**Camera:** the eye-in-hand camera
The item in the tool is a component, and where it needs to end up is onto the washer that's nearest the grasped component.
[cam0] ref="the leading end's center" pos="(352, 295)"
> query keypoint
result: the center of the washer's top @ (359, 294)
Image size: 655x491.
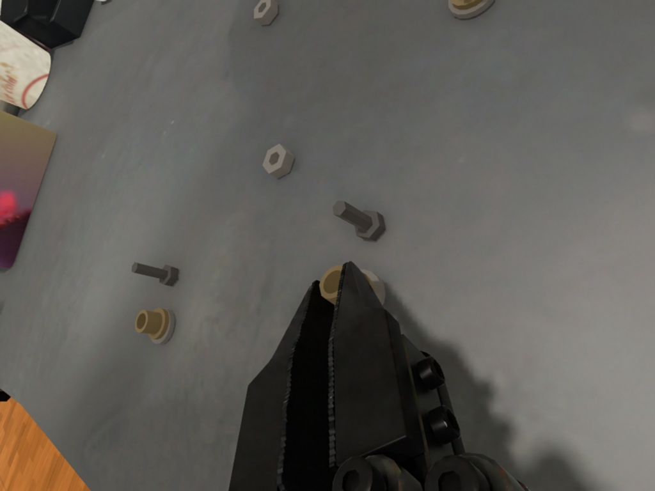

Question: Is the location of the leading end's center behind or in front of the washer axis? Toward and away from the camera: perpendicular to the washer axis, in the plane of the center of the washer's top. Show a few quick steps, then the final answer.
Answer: Leading end at (352, 295), washer at (359, 294)
Gap along the axis ≈ 11.0 mm
Pushed straight on, it lands at (373, 302)
Its miss has a component of 15.3 px toward the viewer
Scale that way ≈ 2.76 px/mm
Offset = 15.3 / 2.76 = 5.5 mm
=> In front

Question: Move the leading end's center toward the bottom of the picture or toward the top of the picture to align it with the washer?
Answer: Up

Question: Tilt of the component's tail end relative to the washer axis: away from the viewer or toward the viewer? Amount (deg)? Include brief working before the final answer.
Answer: Leading end at (352, 295)
10 mm back along its center line: (331, 280)
If it were straight, that would be at (331, 289)
The difference has a component of 4.1 px away from the viewer
At about 2.97 px/mm, that's 4.1 / 2.97 = 1.4 mm
Its tail end leans asin(1.4 / 10) = 8° that way, so its leading end points toward the viewer
=> Away, 8°
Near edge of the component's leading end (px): (371, 301)
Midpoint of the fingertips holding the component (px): (337, 273)
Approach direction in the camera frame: [0.60, 0.26, 0.76]
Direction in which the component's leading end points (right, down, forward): [0.61, 0.49, 0.62]
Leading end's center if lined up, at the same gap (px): (338, 287)
